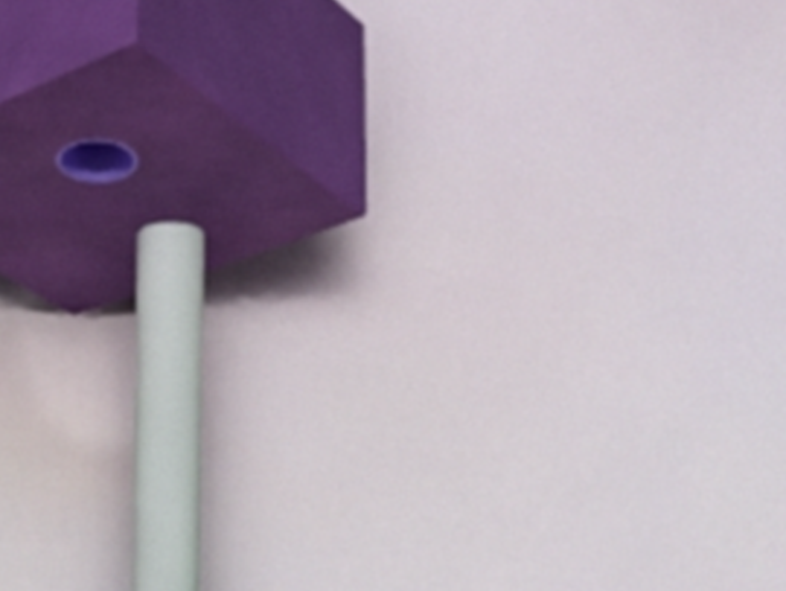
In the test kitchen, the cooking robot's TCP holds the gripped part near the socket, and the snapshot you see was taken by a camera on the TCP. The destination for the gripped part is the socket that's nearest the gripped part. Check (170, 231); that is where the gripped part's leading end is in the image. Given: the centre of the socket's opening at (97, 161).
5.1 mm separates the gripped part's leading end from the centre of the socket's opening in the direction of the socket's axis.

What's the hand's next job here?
Swing the gripped part's rear end 12 degrees closer to the camera, pivoting on its leading end. Move the gripped part 0.0090 m left and 0.0071 m closer to the camera. Then guide it straight in.
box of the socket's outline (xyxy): [60, 141, 134, 180]
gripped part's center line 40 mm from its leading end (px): (165, 559)
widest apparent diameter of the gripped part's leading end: 66 px
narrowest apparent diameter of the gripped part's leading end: 20 px
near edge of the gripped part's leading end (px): (171, 220)
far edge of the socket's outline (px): (97, 180)
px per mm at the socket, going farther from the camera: 4.5
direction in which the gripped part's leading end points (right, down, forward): [0.02, -0.99, 0.10]
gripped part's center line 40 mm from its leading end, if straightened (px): (164, 543)
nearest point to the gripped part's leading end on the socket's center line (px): (95, 199)
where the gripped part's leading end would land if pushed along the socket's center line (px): (171, 193)
